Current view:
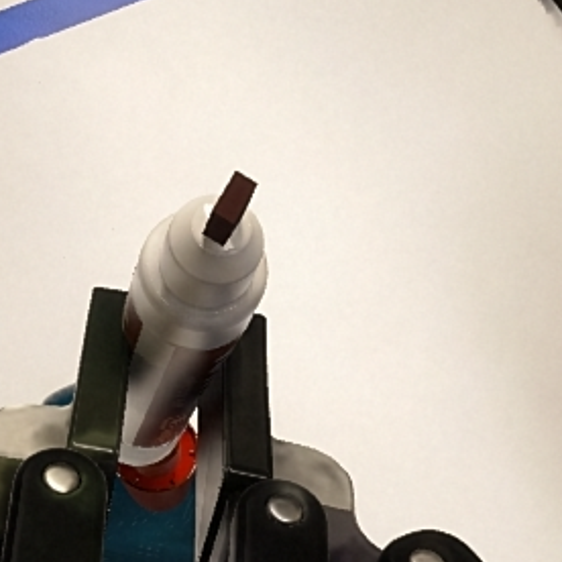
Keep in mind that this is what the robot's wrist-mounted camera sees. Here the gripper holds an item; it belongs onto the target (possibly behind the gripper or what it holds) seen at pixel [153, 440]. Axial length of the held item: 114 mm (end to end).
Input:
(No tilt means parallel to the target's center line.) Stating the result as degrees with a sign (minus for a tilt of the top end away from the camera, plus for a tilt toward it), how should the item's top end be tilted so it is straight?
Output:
-8.6°
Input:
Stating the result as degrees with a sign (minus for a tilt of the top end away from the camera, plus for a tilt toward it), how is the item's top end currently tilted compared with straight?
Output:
+8.6°
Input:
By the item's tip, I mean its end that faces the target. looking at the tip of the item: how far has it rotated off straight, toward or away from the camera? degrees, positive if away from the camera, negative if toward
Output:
+8.6°
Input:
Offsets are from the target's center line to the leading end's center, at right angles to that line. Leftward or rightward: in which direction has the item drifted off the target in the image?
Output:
Leftward
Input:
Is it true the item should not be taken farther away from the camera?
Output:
Yes
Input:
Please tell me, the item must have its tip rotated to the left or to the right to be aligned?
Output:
To the right.
